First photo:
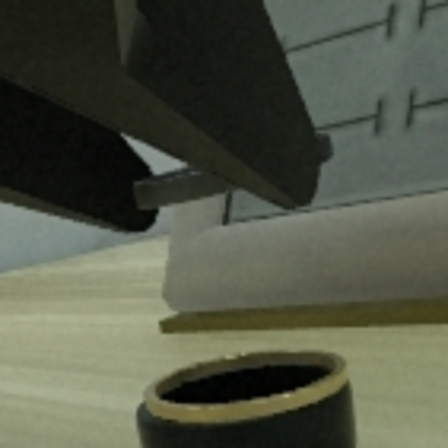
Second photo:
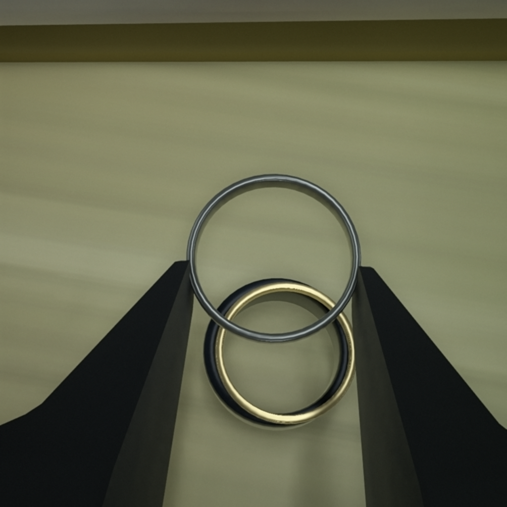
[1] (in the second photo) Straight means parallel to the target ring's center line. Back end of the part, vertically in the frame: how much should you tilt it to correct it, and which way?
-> 6°, up

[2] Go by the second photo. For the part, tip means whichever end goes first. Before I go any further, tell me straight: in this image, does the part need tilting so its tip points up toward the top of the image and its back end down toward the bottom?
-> No

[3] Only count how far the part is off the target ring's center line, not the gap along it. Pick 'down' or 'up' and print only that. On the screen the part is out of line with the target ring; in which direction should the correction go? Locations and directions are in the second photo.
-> down

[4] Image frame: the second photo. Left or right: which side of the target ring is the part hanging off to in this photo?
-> left

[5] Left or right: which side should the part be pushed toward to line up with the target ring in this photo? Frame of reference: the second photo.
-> right

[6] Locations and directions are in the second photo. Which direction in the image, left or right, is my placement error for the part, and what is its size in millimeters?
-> Left, 2 mm
